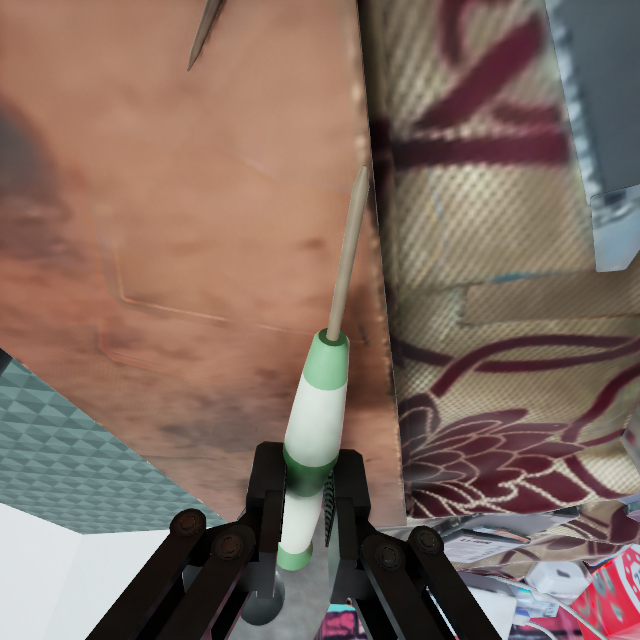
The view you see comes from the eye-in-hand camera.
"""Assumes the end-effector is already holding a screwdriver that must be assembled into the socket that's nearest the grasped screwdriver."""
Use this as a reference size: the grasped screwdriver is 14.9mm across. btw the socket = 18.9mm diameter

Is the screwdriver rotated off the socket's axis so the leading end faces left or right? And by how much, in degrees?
Left, 1 deg
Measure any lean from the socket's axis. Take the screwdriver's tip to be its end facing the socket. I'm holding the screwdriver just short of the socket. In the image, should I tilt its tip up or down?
Up
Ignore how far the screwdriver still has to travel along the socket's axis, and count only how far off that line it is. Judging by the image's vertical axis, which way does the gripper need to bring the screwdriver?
Down
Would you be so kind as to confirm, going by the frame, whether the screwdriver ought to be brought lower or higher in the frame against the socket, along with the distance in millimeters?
Lower, 10.9 mm
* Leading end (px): (291, 549)
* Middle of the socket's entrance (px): (260, 594)
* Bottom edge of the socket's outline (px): (257, 625)
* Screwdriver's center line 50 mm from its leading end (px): (305, 478)
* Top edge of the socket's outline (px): (262, 565)
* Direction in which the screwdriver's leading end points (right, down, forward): [-0.12, 0.77, 0.62]
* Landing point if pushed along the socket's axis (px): (289, 561)
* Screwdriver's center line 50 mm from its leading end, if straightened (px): (300, 505)
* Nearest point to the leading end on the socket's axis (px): (259, 584)
